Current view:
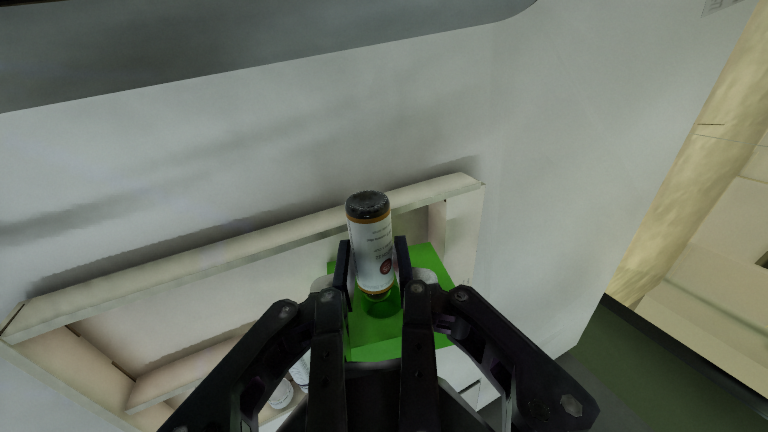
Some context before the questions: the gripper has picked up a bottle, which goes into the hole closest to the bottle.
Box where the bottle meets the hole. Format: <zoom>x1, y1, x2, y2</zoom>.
<zoom>290, 150, 480, 340</zoom>
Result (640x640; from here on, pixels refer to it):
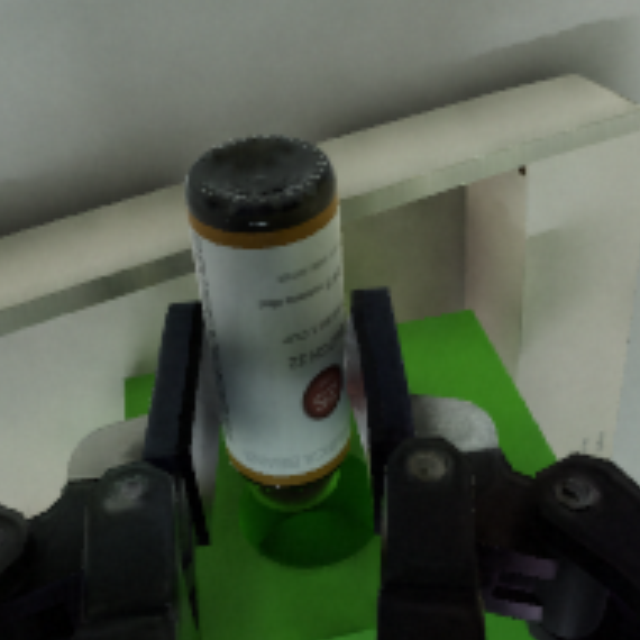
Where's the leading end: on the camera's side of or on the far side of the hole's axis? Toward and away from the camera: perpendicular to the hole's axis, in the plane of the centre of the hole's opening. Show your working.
Leading end at [293, 473], hole at [311, 503]
Gap along the axis ≈ 4.3 mm
Pushed straight in, it lands at [295, 487]
Its miss has a component of 18.0 px away from the camera
Scale that way ≈ 4.06 px/mm
Offset = 18.0 / 4.06 = 4.4 mm
Answer: far side
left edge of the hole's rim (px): [237, 514]
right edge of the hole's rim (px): [384, 492]
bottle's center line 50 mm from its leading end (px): [270, 271]
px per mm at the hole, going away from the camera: 4.1
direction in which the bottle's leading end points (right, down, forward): [0.06, 0.83, 0.55]
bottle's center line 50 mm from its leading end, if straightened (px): [264, 272]
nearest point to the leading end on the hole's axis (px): [309, 488]
